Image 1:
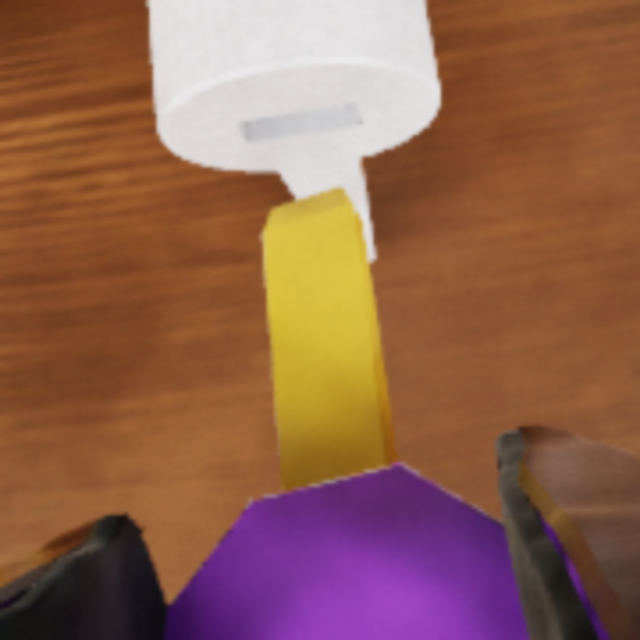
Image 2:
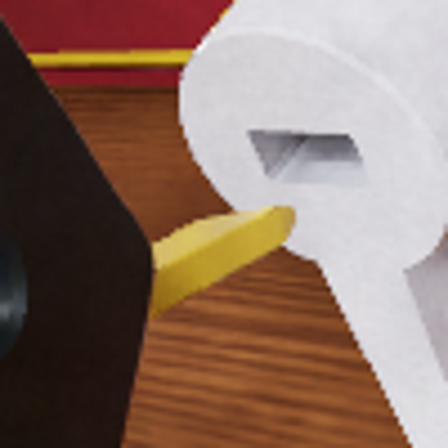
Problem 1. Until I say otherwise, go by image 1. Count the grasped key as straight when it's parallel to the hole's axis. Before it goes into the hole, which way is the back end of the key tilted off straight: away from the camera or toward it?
The back end is tilted 23° toward the camera.
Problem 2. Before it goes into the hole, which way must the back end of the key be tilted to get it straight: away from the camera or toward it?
The back end must be tilted 23° away from the camera.
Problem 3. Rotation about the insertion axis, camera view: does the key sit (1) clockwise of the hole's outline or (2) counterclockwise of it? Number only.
2
